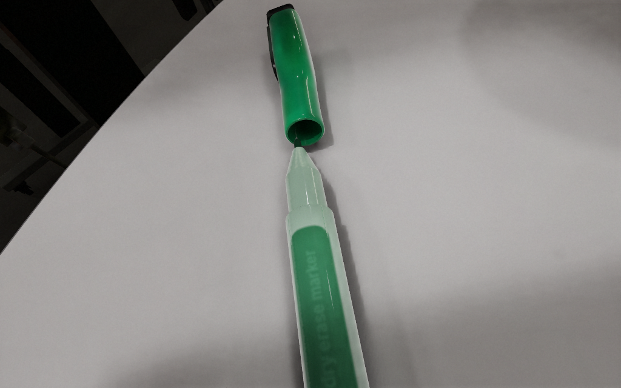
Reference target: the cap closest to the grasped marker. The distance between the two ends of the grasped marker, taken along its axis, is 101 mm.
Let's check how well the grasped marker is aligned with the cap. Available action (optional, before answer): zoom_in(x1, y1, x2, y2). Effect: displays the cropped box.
zoom_in(220, 90, 370, 240)
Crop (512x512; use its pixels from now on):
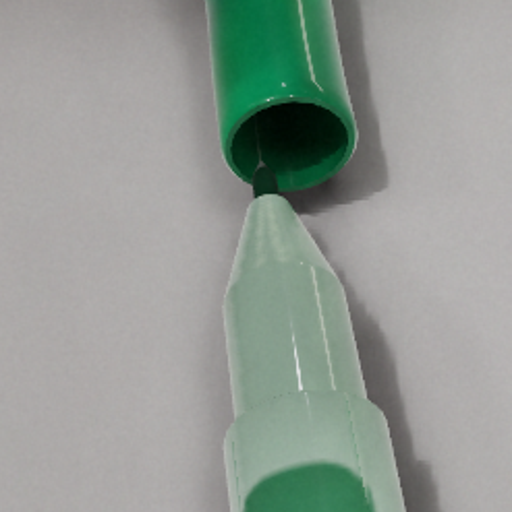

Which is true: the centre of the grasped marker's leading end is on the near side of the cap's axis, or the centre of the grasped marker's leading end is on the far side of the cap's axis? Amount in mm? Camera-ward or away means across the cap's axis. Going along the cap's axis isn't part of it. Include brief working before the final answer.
Leading end at [260, 159], cap at [289, 146]
Gap along the axis ≈ 2.5 mm
Pushed straight in, it lands at [257, 136]
Its miss has a component of 14.9 px to the near side
Scale that way ≈ 9.5 px/mm
Offset = 14.9 / 9.5 = 1.6 mm
Answer: near side, 1.6 mm

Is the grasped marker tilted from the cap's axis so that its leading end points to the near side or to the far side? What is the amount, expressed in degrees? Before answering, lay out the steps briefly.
If it were straight, the grasped marker would be seen about 45° from end-on
It's seen about 44° from end-on
Its rear end leans 45 - 44 = 1° to the near side, so its leading end points to the far side
Answer: far side, 1°
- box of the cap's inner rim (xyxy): [231, 102, 347, 187]
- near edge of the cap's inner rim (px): [283, 102]
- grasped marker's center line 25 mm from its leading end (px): [305, 438]
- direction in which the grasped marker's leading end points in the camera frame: [-0.13, -0.79, 0.60]
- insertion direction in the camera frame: [-0.13, -0.80, 0.58]
